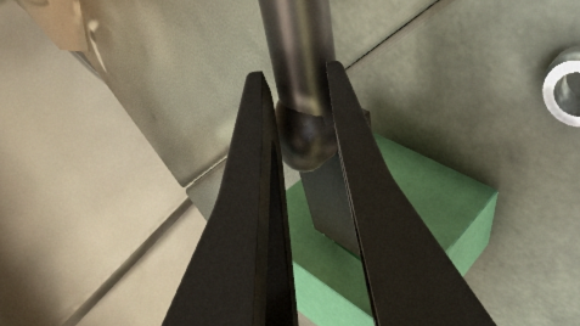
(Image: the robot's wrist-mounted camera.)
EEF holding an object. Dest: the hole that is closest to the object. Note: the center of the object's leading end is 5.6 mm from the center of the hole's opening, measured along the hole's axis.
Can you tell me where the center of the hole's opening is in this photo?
(347, 244)
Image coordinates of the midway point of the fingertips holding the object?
(297, 76)
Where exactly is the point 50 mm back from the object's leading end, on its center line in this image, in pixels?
(327, 131)
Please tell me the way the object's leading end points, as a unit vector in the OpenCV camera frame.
[0.09, 0.78, 0.62]
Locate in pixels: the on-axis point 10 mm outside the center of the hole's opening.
(345, 226)
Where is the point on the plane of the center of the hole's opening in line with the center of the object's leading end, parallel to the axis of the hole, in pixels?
(348, 258)
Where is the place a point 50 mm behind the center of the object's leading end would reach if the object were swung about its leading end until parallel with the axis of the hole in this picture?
(337, 131)
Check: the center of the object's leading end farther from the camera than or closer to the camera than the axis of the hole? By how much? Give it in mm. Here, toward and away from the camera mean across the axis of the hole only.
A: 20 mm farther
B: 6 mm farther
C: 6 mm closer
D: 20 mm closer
C
